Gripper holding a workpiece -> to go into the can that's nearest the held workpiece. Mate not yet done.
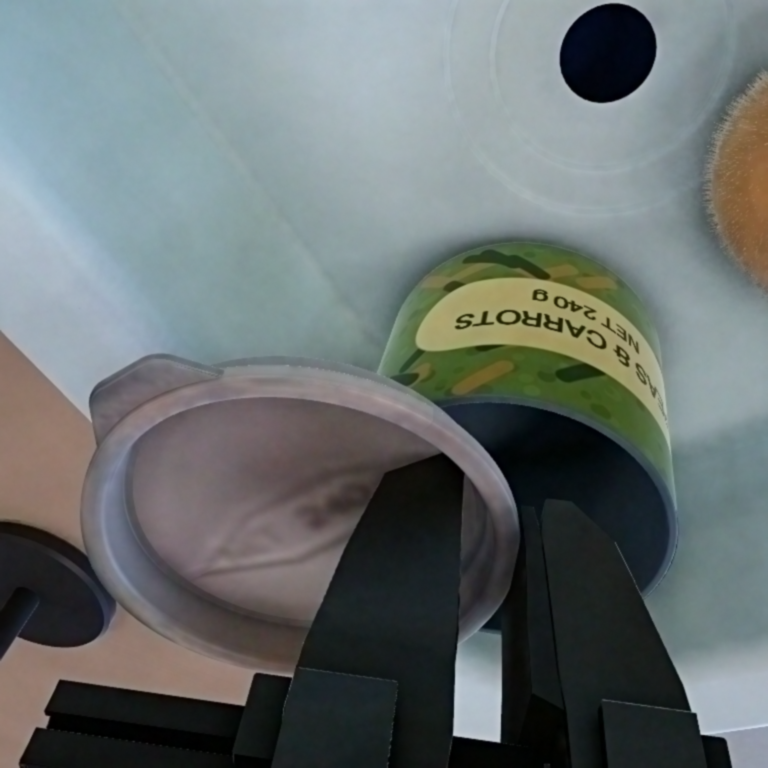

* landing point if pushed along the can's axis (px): (341, 414)
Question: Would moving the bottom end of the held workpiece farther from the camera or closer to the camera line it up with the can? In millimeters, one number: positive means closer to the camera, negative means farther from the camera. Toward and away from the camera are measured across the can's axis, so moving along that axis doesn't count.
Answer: -18.4
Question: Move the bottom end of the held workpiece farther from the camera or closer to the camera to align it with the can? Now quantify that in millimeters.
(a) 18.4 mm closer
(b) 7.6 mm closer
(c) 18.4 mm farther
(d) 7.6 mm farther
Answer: c
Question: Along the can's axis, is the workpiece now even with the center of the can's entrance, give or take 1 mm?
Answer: no
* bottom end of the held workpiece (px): (306, 505)
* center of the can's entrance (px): (500, 530)
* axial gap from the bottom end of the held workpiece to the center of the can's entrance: 22.8 mm
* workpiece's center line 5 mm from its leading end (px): (302, 530)
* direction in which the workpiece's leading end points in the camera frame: [0.03, -0.62, 0.78]
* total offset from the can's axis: 37.6 mm
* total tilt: 10°
